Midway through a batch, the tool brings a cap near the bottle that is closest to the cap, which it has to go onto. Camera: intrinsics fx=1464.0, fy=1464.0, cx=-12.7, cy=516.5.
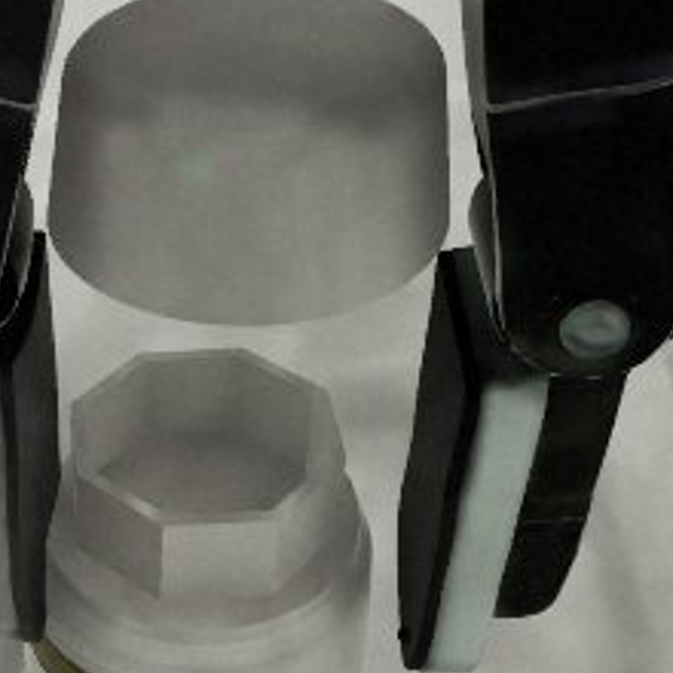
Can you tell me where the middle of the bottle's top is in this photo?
(204, 431)

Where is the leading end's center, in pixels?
(245, 205)

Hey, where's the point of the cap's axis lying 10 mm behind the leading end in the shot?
(252, 93)

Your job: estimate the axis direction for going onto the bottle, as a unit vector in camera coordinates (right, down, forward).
[0.06, 0.72, 0.70]

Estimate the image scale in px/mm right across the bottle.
10.2

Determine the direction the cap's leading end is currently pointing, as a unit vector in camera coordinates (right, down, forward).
[0.07, 0.73, 0.68]

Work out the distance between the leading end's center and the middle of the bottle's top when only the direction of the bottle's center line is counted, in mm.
29

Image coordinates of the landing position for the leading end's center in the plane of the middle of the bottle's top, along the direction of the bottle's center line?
(225, 468)

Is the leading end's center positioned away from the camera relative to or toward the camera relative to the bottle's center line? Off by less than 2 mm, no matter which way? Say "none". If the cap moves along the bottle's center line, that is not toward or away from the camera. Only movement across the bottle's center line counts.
toward

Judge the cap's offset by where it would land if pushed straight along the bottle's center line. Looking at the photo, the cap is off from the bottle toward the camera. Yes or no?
Yes

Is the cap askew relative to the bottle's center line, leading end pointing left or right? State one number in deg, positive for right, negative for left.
1

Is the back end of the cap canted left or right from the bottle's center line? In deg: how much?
1° left

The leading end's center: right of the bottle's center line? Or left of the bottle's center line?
right

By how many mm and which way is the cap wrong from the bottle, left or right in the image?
2 mm right

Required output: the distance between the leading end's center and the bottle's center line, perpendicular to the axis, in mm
6
